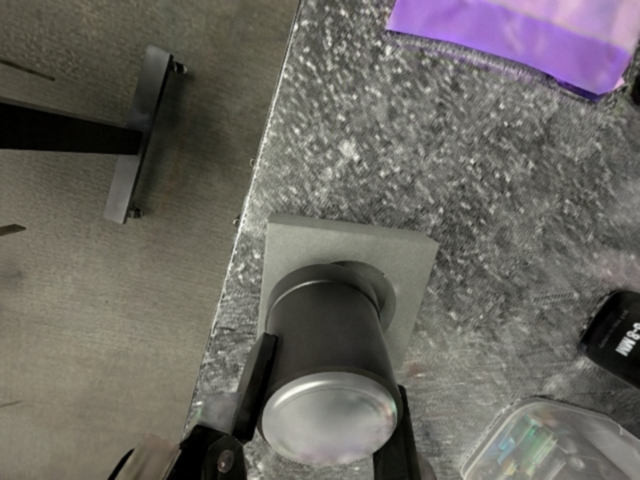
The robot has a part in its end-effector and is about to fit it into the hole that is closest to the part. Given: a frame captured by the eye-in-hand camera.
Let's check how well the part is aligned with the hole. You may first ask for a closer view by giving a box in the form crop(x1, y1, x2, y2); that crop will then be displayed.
crop(180, 160, 460, 440)
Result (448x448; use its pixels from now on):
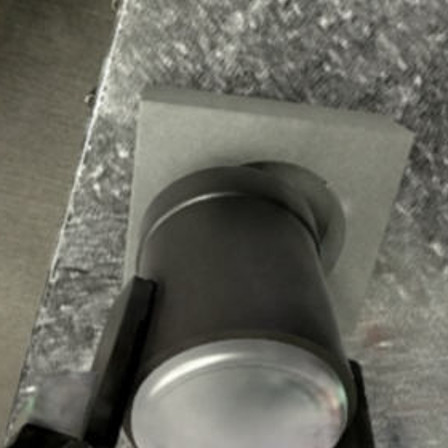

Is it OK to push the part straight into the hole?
Not yet. Tilt the part's back end 5.4° right and 3.7° toward the camera, pivoting on its leading end. Move the part 15.1 mm right and 11.2 mm away from the camera. Then slide it straight in.

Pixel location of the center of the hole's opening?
(262, 241)

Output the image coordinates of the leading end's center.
(227, 243)

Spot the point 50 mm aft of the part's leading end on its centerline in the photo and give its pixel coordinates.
(236, 351)

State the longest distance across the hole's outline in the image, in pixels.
173 px

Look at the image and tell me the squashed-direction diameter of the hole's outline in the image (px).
146 px

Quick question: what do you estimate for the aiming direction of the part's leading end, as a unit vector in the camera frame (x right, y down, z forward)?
[-0.04, -0.39, 0.92]

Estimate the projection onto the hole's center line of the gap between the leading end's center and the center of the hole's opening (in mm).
10.0 mm

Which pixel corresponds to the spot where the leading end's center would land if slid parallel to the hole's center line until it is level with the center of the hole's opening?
(224, 230)

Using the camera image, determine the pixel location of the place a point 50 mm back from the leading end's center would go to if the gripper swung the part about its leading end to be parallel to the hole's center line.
(248, 340)
